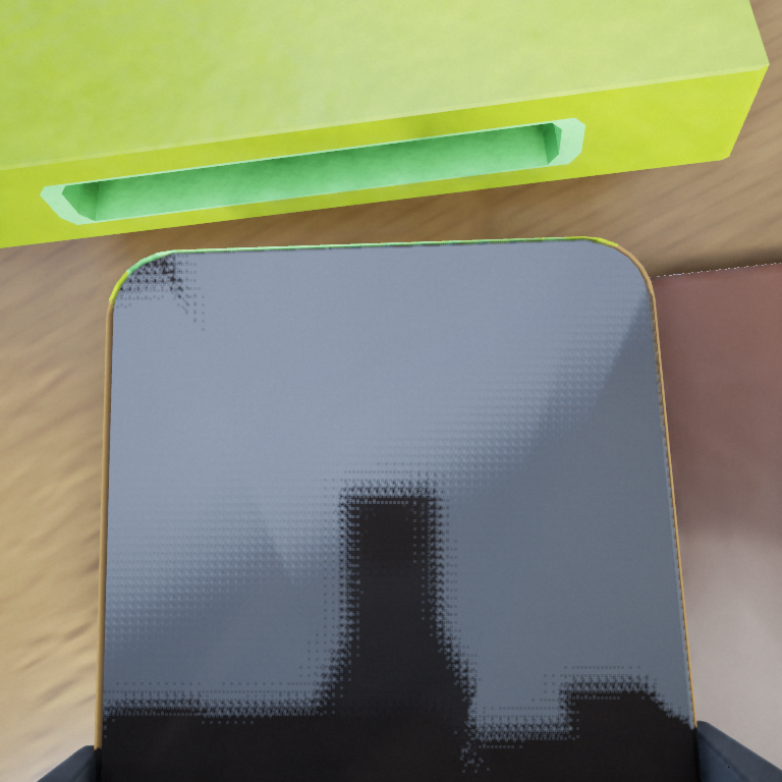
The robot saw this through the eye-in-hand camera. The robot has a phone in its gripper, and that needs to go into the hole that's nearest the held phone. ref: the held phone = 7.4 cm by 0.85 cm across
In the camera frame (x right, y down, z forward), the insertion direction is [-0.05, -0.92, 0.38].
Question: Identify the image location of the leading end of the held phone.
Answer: (379, 250)

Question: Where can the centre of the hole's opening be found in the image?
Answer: (308, 175)

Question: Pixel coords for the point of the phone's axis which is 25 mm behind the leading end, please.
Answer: (385, 427)

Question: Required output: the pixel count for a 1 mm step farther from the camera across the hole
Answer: 4.3

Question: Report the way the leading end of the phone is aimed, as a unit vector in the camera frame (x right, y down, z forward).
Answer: [-0.04, -0.98, 0.17]

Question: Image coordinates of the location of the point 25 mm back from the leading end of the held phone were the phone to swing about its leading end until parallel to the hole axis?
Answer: (389, 417)

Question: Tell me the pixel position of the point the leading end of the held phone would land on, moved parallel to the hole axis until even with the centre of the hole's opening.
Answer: (374, 164)

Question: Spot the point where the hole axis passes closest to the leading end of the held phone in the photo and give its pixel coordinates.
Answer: (309, 260)

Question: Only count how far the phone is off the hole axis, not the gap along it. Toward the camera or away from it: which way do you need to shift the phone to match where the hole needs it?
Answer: Away

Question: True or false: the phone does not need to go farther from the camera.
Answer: False

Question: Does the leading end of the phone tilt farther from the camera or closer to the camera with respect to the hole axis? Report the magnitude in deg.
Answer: 13° closer

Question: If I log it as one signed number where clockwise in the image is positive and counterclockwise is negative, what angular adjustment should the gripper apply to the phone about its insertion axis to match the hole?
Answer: -7°
